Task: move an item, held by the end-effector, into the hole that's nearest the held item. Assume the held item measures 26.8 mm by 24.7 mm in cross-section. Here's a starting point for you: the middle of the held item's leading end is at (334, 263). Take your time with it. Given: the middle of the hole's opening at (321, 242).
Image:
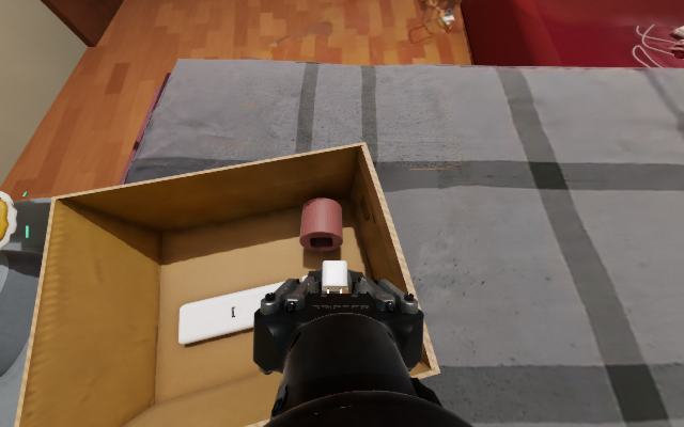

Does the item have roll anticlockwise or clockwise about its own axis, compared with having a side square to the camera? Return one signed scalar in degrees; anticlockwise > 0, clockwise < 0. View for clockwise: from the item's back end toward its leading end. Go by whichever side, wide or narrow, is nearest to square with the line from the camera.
-3
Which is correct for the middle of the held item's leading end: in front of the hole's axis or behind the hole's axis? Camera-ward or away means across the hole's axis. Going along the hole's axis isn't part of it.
in front
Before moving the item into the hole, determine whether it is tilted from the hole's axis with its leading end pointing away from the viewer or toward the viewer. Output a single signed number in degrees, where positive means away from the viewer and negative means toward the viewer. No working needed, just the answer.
-2
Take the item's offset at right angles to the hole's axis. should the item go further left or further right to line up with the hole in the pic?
further left
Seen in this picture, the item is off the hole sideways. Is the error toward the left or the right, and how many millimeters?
Toward the right, 16 mm
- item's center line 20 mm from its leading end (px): (334, 281)
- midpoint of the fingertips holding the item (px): (334, 270)
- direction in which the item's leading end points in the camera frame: [-0.01, -0.84, 0.55]
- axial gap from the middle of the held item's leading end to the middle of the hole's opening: 3.2 cm
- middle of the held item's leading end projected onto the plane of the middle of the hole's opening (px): (334, 238)
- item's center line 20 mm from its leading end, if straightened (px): (334, 281)
